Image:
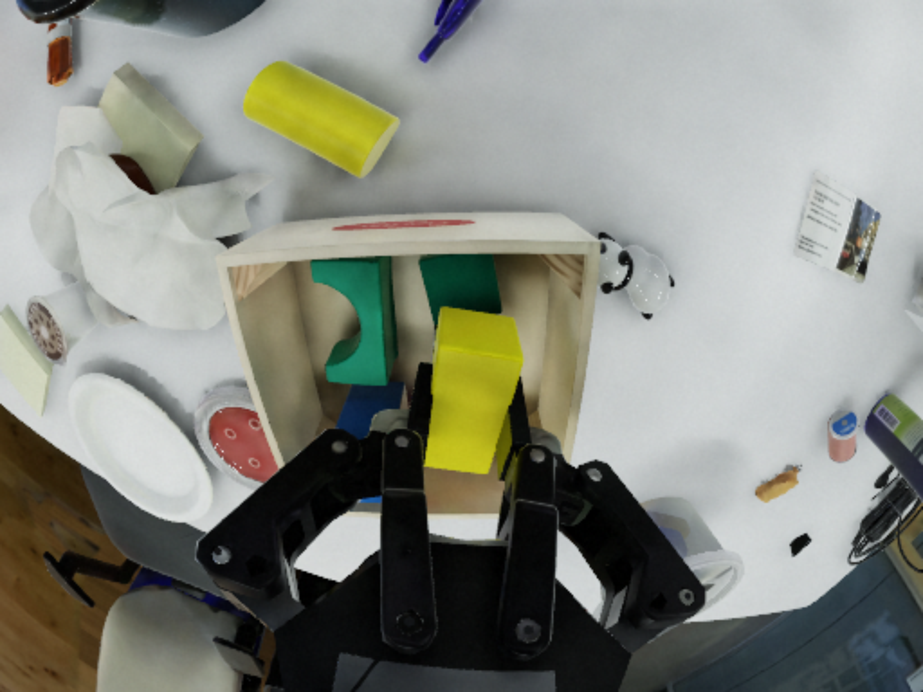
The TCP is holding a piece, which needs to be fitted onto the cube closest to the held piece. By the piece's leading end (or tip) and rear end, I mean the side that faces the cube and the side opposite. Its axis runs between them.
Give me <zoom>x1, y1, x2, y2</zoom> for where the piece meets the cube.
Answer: <zoom>390, 260, 590, 460</zoom>
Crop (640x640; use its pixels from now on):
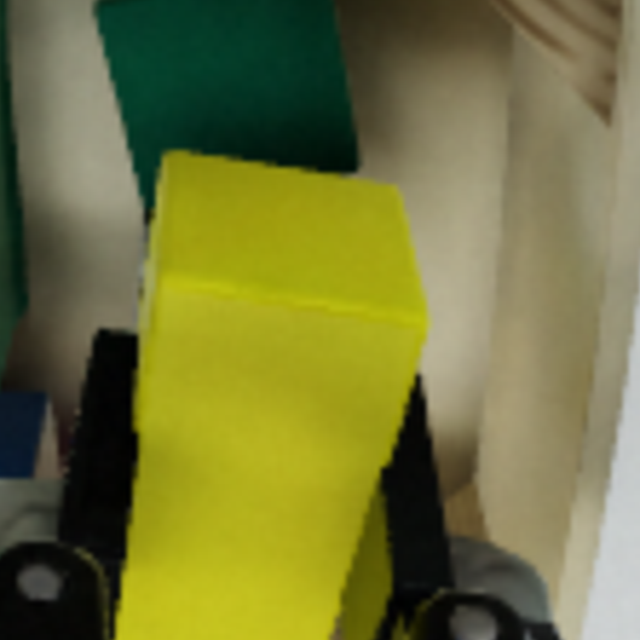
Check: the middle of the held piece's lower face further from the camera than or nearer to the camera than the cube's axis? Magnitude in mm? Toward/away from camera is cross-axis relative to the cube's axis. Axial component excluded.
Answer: Further, 0.3 mm
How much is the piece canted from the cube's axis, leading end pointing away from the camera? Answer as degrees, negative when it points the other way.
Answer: -5
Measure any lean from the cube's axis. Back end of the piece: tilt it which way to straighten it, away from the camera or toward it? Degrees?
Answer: Toward the camera, 5°
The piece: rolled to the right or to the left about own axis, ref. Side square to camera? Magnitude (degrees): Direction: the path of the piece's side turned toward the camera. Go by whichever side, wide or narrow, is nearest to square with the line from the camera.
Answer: Right, 8 degrees
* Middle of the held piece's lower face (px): [243, 363]
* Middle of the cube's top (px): [242, 335]
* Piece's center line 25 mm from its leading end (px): [239, 491]
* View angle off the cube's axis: 31 degrees
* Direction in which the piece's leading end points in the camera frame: [0.03, -0.54, 0.84]
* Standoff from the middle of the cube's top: 6.6 mm
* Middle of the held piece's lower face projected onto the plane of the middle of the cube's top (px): [243, 337]
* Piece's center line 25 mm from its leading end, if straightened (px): [245, 477]
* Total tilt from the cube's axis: 5 degrees
